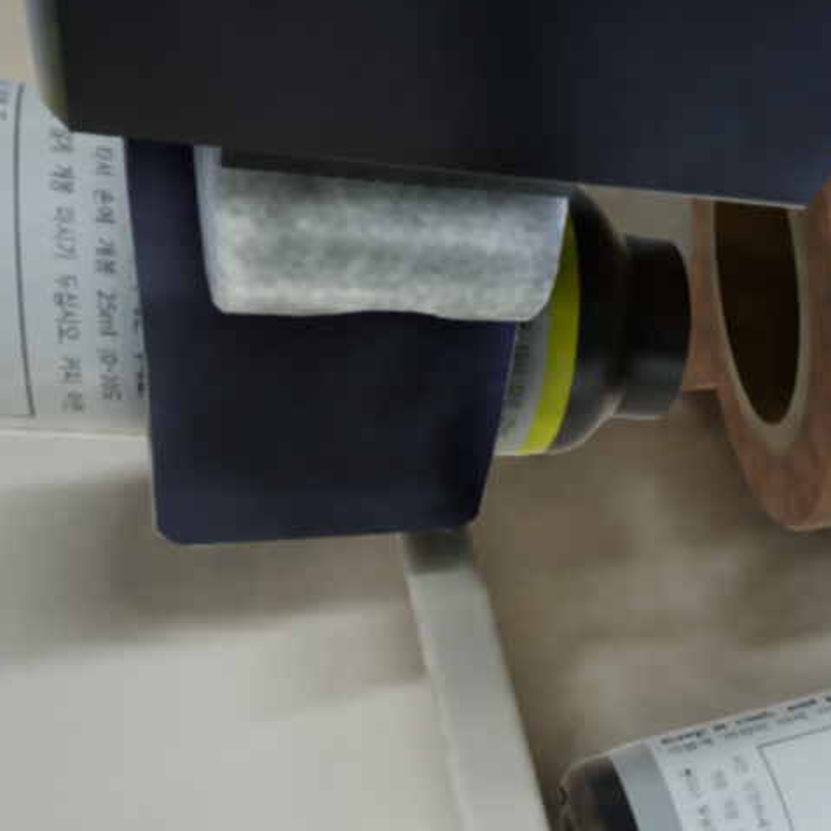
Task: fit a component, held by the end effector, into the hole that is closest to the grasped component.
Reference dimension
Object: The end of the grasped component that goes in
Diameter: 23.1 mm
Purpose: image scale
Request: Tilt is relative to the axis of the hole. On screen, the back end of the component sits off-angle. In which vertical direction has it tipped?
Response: Up
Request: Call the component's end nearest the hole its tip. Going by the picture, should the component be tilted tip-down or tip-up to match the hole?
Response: tip-up
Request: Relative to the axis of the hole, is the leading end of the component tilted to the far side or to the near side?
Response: Far side
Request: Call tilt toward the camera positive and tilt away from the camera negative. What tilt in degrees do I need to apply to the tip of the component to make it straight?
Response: +10°
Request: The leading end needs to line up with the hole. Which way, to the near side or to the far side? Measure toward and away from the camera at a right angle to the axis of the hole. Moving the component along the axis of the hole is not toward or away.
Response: Near side
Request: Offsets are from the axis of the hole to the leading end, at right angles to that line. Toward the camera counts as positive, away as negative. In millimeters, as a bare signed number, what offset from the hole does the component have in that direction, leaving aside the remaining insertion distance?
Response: -4
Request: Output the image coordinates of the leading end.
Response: (657,329)
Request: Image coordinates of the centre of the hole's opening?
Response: (753,277)
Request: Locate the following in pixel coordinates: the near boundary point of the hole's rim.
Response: (796,270)
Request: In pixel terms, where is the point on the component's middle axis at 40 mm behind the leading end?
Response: (134,274)
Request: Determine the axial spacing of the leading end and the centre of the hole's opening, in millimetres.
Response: 8 mm
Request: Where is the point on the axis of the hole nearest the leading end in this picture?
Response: (659,285)
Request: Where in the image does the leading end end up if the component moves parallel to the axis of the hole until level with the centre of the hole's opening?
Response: (747,320)
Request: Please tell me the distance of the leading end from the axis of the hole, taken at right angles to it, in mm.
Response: 5 mm
